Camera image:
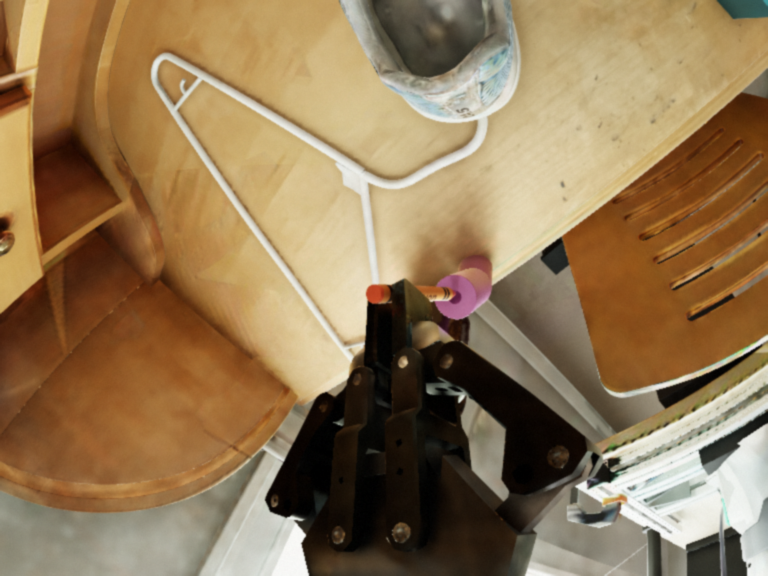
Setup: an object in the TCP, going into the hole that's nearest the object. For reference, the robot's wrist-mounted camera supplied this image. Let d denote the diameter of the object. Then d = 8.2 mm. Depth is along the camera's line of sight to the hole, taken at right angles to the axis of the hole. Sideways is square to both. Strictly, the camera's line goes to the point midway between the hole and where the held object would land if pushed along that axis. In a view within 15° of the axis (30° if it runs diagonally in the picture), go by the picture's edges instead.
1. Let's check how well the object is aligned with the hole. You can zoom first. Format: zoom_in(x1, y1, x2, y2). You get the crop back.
zoom_in(400, 240, 500, 340)
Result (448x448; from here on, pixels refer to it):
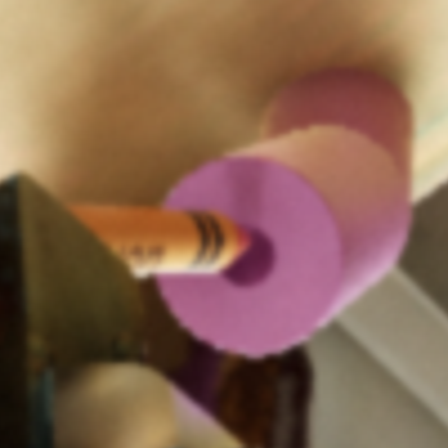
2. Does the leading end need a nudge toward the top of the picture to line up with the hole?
no
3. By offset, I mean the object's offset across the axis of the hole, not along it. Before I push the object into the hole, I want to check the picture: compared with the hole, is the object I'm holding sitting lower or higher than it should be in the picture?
higher
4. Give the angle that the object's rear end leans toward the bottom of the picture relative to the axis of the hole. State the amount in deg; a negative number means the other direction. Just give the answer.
-10
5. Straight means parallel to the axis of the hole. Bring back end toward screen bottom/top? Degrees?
Toward screen bottom, 10°
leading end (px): [239, 240]
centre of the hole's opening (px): [245, 256]
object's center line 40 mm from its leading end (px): [116, 240]
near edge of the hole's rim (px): [271, 242]
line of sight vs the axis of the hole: 20 degrees
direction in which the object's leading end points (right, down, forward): [0.54, 0.01, 0.84]
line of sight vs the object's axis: 22 degrees
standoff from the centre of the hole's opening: 2 mm
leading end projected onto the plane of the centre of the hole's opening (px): [244, 238]
